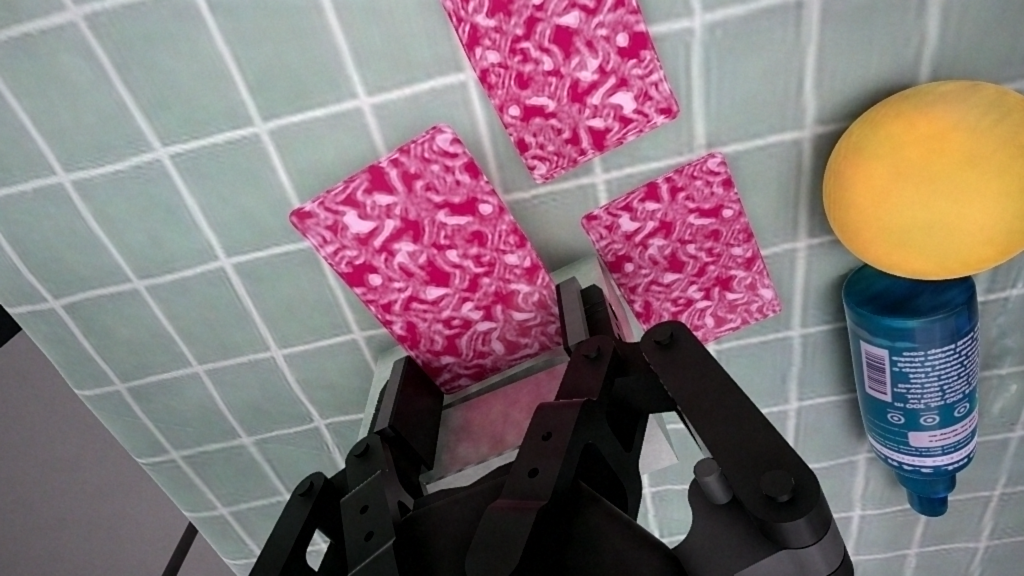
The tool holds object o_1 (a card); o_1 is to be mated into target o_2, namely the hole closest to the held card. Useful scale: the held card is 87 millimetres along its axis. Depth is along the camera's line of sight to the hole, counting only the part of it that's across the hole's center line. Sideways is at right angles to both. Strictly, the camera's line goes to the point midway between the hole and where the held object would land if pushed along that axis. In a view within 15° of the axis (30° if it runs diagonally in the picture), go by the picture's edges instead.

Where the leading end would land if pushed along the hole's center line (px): (515, 367)
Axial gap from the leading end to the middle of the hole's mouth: 0.3 mm
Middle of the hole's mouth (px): (489, 387)
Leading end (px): (515, 366)
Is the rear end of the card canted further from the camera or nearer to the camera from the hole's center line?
Nearer
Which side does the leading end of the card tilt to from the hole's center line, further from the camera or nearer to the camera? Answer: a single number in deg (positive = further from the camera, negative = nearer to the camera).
2
